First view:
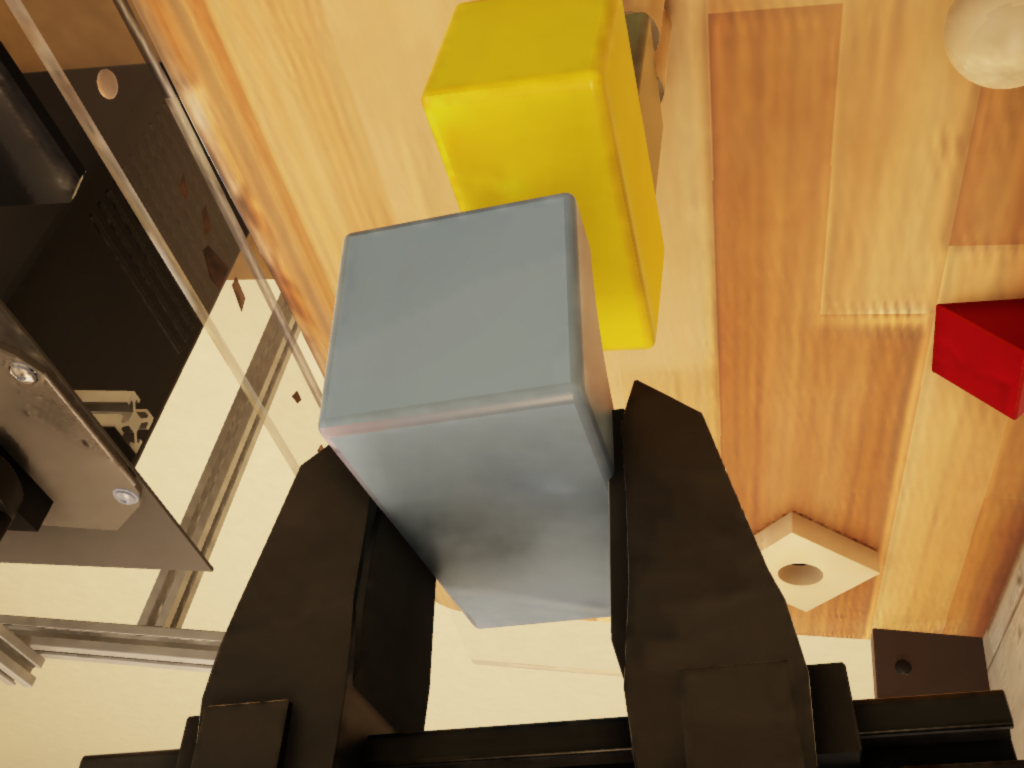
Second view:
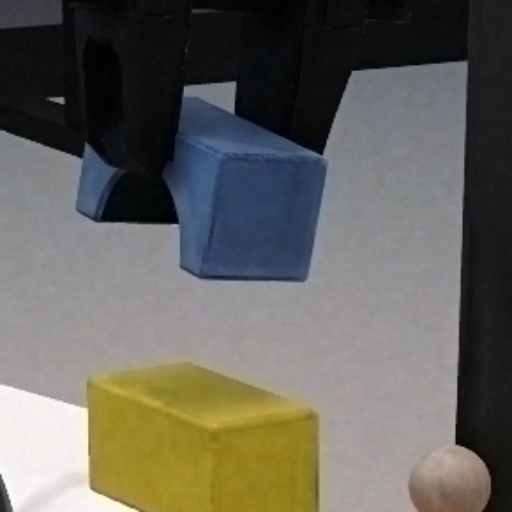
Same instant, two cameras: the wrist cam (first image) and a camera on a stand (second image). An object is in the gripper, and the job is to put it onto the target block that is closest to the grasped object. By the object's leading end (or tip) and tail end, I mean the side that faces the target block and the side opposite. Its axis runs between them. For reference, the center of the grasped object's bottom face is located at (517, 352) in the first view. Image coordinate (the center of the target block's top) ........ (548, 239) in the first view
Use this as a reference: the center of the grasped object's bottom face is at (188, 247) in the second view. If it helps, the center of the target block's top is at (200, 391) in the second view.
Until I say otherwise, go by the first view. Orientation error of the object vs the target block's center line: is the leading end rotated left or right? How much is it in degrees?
left, 10°
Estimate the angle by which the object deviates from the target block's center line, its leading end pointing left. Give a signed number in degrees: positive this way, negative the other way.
10
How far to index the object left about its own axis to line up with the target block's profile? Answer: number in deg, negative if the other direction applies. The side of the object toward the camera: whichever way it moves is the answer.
-1
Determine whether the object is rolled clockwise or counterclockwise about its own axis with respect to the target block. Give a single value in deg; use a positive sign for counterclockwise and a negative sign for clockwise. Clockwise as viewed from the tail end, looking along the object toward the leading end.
1
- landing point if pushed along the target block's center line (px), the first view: (548, 204)
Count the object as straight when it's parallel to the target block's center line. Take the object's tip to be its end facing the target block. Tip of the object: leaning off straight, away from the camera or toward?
Toward
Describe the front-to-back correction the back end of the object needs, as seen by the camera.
Leaning toward the camera
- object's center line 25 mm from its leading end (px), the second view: (206, 142)
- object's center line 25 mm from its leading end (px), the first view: (517, 507)
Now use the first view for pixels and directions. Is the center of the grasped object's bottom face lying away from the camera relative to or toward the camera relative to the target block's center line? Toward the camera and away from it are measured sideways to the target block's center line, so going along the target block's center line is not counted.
toward
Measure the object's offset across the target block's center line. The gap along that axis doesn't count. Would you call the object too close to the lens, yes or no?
Yes
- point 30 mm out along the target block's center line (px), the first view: (521, 372)
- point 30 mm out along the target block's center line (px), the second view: (199, 264)
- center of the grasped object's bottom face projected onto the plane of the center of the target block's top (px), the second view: (190, 384)
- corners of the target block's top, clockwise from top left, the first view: (415, 98), (601, 75), (656, 353), (509, 359)
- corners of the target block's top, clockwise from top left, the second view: (83, 374), (189, 359), (322, 408), (212, 425)
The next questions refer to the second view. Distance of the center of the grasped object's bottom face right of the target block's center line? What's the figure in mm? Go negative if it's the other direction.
-2
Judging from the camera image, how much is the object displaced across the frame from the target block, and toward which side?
2 mm toward the left
